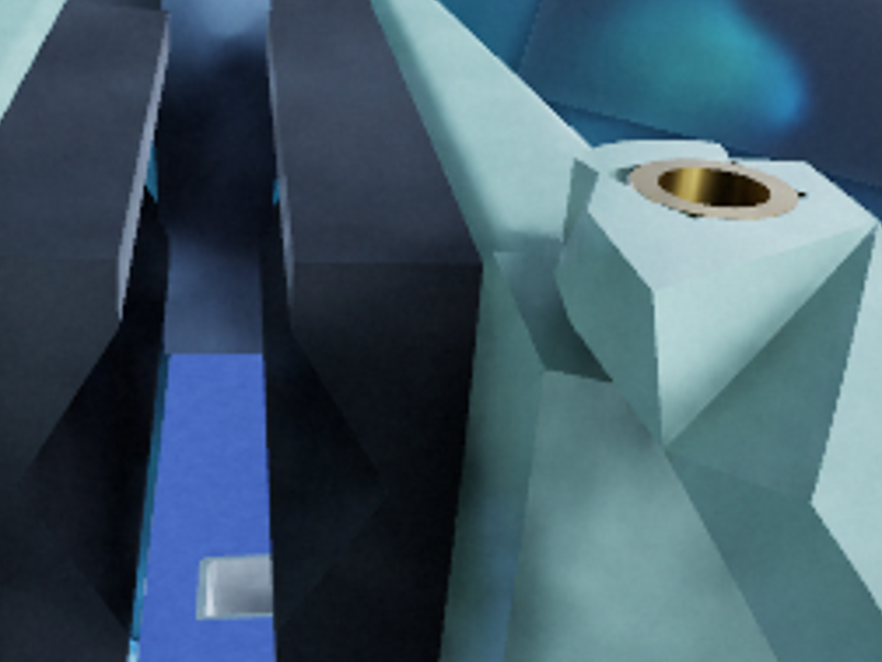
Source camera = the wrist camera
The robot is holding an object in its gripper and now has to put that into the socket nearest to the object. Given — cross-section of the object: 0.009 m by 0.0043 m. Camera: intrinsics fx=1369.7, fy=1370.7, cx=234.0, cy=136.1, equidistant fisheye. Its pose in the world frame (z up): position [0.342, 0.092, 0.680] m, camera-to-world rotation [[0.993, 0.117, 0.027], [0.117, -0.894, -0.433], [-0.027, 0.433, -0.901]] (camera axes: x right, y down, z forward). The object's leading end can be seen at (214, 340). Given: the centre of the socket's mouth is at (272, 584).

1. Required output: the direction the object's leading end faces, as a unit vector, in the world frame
[0.11, -0.99, -0.04]
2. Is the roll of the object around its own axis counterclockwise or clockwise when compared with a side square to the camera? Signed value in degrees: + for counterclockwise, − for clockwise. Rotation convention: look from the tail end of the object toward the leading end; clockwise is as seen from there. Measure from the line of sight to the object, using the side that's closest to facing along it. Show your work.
Across its leading end, its midline runs from (164, 340) to (265, 340)
Square to the camera, that would run from (164, 340) to (265, 340)
So it's rolled about 0°
=> 0
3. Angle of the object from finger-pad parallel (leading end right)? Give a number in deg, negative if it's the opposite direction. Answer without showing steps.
1
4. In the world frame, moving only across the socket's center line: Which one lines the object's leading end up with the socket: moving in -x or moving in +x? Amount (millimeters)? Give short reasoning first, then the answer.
Move right ≈ 2.9 mm, along [0.98, 0.19, -0.08]
Move away from the camera ≈ -0.3 mm, along [-0.08, -0.02, -1.00]
x: 2.9 × 0.98 + -0.3 × -0.08 = 2.9 mm
=> 2.9 mm +x
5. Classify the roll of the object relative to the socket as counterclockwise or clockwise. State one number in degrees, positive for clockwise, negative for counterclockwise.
-2
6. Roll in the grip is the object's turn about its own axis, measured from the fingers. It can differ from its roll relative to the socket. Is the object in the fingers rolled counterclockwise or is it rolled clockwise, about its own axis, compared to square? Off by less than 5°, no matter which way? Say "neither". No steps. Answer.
neither
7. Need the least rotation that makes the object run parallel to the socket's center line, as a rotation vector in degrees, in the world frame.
[-3, -1, 5]
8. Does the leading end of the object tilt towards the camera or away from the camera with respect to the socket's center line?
Away
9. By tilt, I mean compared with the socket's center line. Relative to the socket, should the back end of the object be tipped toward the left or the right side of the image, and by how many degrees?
Toward the left side, 5 degrees
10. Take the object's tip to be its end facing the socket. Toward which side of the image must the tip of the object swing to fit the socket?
Right
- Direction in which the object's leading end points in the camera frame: [-0.01, 0.88, 0.47]
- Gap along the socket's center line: 27.8 mm
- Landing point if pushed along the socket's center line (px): (241, 585)
